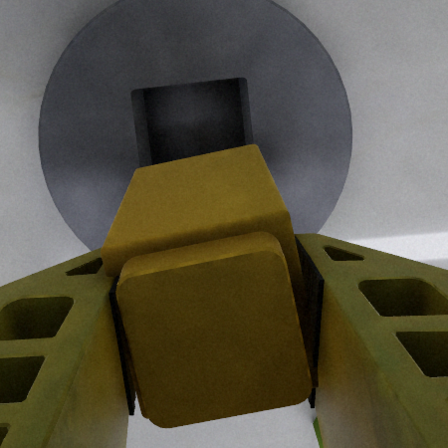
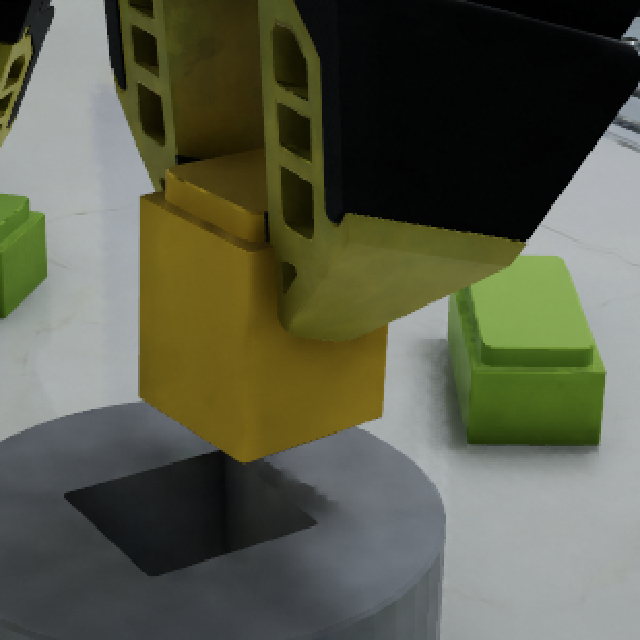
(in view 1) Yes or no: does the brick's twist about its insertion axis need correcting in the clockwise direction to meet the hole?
Yes

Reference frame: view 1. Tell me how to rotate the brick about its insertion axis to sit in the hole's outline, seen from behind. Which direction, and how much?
Clockwise, 6 degrees

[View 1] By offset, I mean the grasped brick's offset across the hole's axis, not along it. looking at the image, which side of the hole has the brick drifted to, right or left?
right

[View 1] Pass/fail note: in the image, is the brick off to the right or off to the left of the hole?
Off to the right

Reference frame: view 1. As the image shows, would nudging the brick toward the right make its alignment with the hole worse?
Yes

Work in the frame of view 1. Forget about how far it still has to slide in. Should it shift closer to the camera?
Yes

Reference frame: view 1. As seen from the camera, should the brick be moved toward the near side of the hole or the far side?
near

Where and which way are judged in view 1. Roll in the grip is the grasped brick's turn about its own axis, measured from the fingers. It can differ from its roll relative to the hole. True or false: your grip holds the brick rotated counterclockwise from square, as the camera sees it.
True
